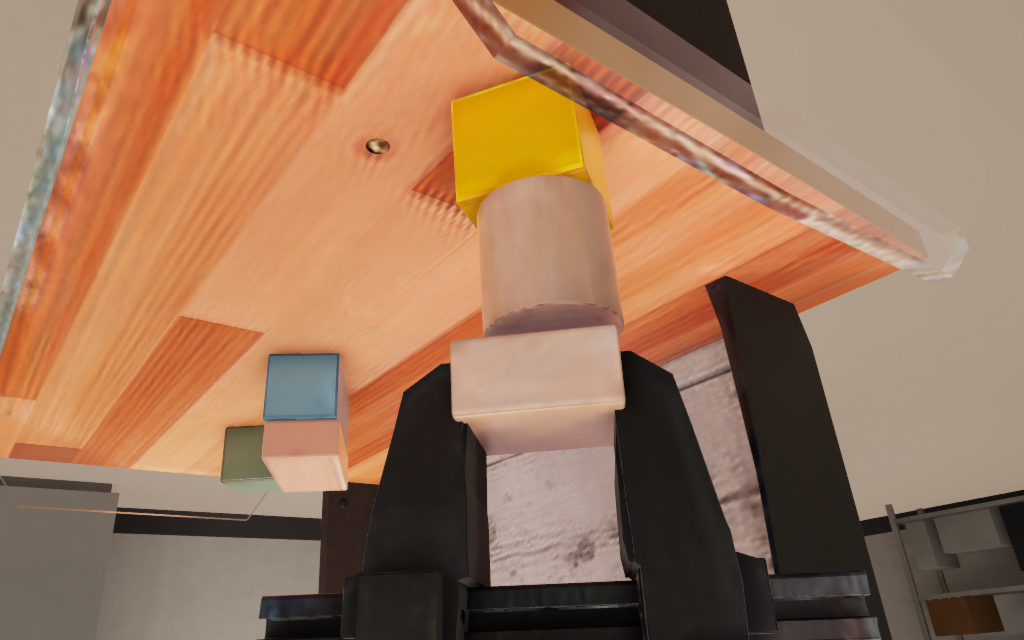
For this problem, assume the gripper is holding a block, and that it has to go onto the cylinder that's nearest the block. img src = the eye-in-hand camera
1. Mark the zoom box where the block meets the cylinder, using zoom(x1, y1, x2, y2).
zoom(370, 220, 700, 550)
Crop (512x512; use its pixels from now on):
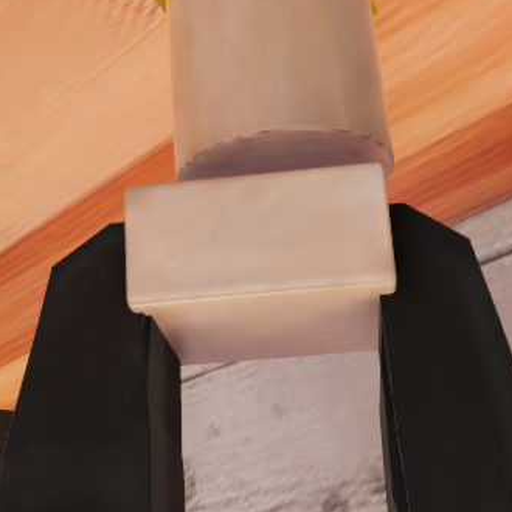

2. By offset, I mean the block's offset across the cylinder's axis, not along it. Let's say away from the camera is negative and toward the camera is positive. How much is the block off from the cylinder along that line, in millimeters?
+5.4 mm

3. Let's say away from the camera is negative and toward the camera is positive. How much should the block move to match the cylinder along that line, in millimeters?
-5.4 mm

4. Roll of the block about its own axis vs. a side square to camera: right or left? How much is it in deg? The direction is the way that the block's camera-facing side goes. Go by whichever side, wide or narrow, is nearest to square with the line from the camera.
4° left

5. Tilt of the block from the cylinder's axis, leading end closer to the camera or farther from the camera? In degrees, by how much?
0°
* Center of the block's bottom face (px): (263, 216)
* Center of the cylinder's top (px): (285, 179)
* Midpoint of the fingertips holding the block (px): (266, 246)
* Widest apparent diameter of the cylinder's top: 219 px
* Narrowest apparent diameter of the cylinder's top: 89 px
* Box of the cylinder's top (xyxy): [177, 129, 395, 220]
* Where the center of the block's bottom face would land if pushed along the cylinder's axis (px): (258, 164)
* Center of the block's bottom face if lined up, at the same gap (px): (290, 230)
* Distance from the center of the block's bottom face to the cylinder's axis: 6.3 mm
